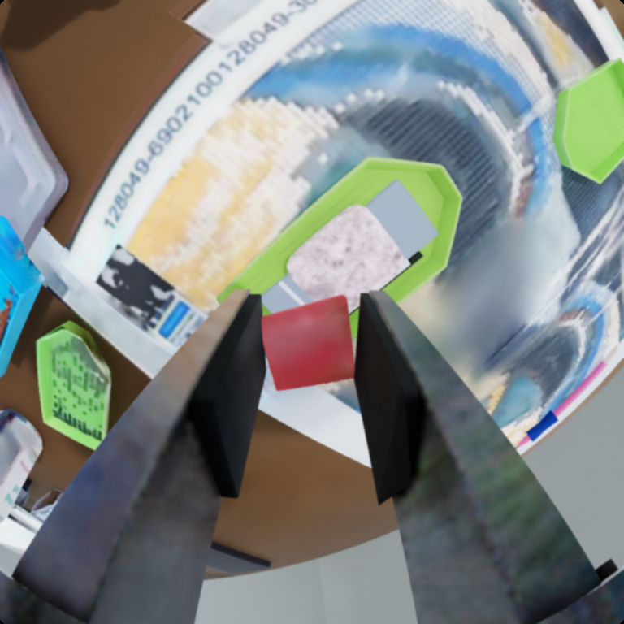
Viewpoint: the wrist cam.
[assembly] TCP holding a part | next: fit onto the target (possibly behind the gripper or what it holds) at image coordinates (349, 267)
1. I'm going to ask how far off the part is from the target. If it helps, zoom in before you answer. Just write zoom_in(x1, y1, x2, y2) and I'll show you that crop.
zoom_in(160, 130, 450, 420)
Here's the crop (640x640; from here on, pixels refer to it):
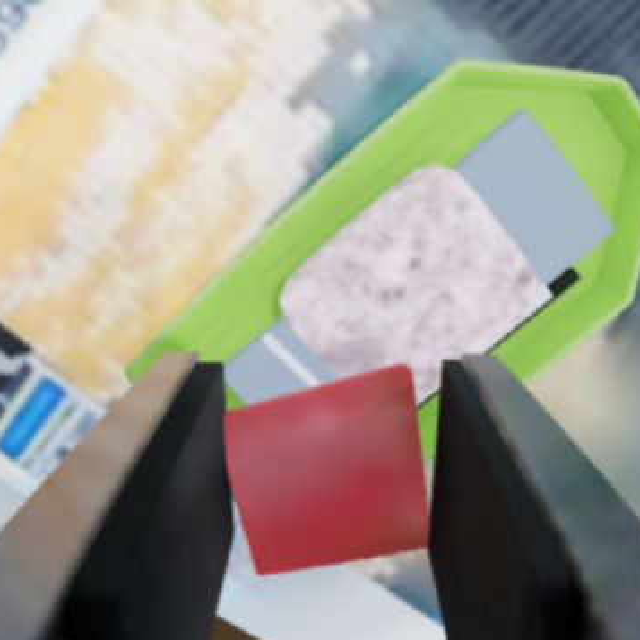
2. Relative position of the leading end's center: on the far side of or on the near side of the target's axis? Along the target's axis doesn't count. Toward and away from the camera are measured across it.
far side
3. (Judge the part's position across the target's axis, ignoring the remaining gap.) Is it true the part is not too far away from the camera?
No
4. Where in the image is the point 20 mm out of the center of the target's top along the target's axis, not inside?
[448, 354]
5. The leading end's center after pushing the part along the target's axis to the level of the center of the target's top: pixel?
[312, 365]
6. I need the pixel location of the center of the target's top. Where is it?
[417, 303]
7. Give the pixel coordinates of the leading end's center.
[327, 473]
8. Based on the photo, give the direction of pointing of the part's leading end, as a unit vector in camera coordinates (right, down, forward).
[-0.01, -0.39, 0.92]
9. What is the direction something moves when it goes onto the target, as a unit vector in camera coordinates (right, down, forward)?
[-0.08, -0.46, 0.88]
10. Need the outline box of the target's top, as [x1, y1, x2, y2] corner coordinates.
[276, 165, 547, 425]
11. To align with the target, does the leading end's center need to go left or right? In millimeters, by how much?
18.5 mm right
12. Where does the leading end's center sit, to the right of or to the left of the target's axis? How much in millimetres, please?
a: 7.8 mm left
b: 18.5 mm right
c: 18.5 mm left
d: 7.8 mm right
c
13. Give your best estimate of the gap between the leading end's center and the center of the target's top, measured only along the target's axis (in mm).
30.6
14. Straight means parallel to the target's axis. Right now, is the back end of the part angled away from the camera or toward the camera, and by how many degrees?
Toward the camera, 6 degrees
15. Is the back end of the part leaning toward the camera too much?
Yes
